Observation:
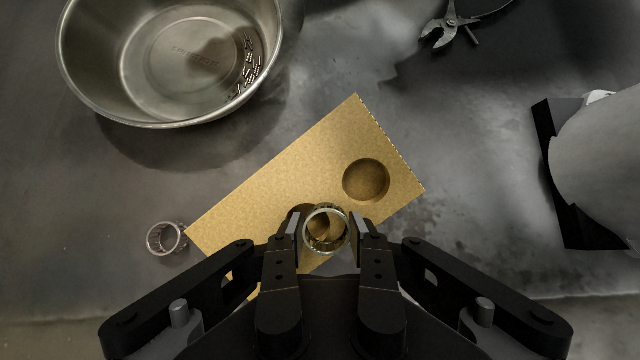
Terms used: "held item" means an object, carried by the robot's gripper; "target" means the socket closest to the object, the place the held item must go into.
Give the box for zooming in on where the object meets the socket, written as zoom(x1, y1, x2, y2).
zoom(260, 150, 390, 280)
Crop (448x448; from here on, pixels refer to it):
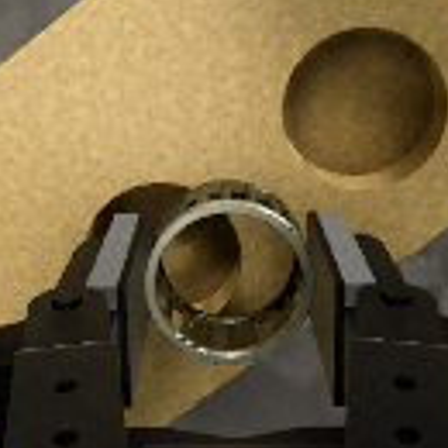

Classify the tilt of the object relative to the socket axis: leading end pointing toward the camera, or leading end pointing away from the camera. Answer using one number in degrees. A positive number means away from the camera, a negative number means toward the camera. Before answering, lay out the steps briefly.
If it were straight, the object would be seen about 22° from end-on
It's seen about 19° from end-on
Its tail end leans 22 - 19 = 3° toward the camera, so its leading end points away from the camera
Answer: +3

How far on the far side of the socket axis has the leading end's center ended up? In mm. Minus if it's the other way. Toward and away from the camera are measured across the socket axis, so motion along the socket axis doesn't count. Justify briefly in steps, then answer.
Leading end at [228, 253], socket at [162, 258]
Gap along the axis ≈ 1.8 mm
Pushed straight in, it lands at [228, 250]
Its miss has a component of 14.2 px toward the camera
Scale that way ≈ 4.26 px/mm
Offset = 14.2 / 4.26 = 3.3 mm
Answer: -3.3

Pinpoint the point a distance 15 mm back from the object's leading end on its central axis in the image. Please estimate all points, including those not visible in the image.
[229, 279]

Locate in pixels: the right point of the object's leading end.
[304, 260]

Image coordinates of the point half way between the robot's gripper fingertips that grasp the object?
[229, 267]

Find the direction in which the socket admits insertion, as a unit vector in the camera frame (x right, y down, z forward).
[0.02, -0.19, 0.98]

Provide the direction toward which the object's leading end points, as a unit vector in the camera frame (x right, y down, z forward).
[0.02, -0.14, 0.99]

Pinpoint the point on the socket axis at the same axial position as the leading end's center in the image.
[161, 262]
